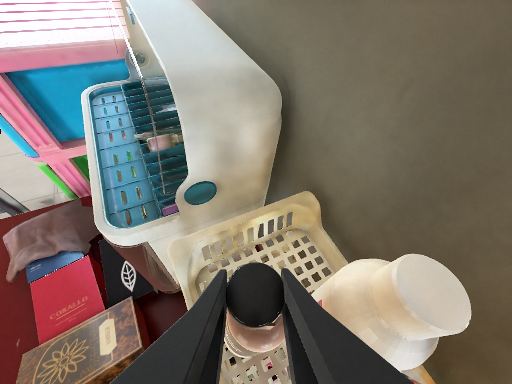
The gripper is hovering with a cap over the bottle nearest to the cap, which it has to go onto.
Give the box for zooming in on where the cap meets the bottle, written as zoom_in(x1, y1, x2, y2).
zoom_in(180, 240, 310, 370)
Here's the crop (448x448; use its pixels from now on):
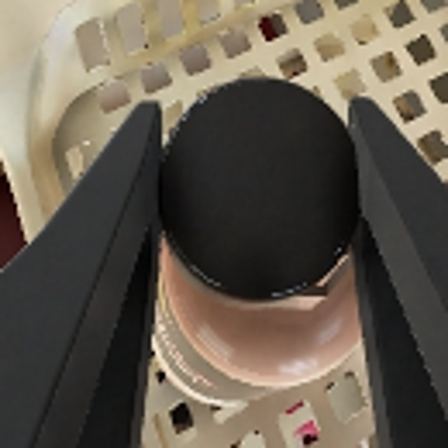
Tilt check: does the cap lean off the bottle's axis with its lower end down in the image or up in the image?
up
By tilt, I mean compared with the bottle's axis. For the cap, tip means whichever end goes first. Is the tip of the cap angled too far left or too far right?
Too far right
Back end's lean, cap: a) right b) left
b
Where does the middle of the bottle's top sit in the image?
[296, 220]
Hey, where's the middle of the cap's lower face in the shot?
[251, 203]
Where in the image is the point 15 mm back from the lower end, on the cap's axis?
[252, 187]
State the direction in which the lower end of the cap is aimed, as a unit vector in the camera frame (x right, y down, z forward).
[-0.02, 0.54, 0.84]
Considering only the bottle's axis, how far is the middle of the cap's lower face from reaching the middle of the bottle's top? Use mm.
Unclear from nearly end-on: roughly 0 to 12 mm. A look from the side would help.
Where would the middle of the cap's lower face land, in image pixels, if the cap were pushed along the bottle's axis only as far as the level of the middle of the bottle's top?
[246, 215]
